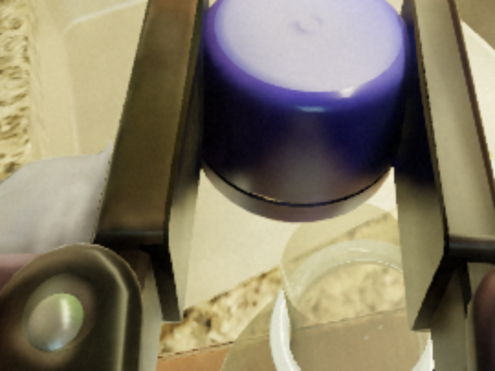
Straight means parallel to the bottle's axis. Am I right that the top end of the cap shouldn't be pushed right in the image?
Yes
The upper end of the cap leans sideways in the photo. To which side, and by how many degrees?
Right, 14°
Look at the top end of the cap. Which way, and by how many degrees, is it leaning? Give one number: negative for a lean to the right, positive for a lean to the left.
-14°
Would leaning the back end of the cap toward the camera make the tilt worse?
Yes
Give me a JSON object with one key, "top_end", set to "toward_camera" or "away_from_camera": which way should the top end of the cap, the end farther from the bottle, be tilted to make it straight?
{"top_end": "away_from_camera"}
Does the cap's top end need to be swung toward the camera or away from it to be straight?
The top end needs to be swung away from the camera.
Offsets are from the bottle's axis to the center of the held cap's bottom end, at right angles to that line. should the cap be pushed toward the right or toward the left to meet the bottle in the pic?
toward the right
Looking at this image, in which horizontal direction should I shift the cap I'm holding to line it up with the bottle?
To the right.
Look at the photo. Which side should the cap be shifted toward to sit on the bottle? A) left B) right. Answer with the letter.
B
